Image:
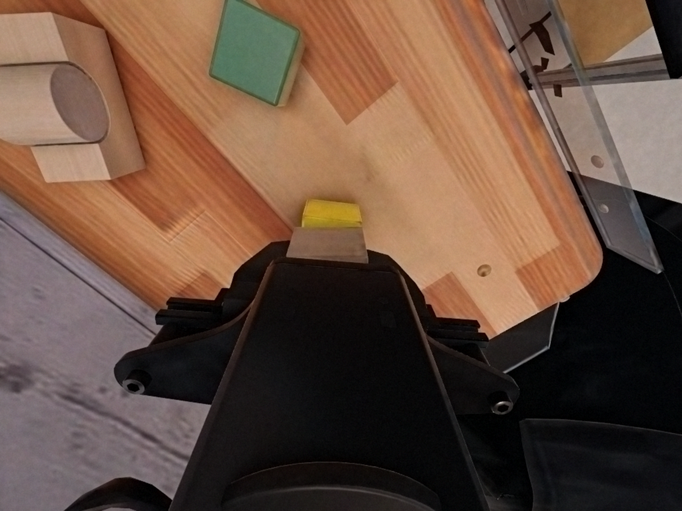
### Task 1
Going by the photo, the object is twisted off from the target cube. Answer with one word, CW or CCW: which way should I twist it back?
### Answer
CW
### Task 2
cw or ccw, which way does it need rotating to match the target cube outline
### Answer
cw
